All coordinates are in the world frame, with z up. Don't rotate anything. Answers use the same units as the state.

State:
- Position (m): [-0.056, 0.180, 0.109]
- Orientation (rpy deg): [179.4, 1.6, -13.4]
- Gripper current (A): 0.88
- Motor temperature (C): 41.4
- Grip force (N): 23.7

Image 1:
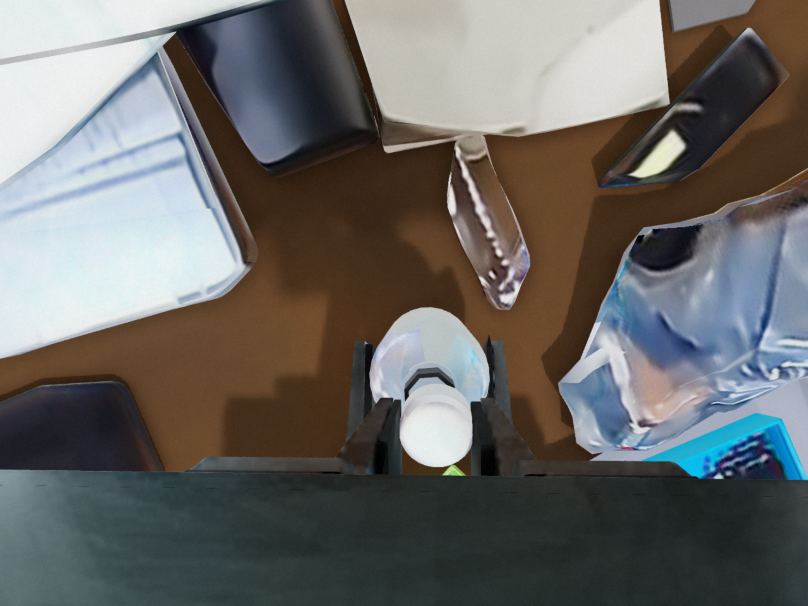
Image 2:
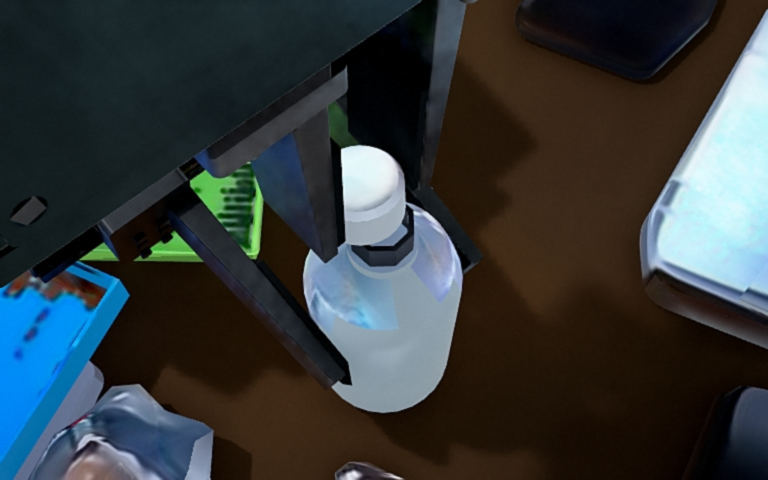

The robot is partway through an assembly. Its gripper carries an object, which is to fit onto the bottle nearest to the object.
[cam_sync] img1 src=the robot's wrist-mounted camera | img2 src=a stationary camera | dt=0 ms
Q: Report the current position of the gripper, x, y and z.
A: [-0.056, 0.180, 0.109]
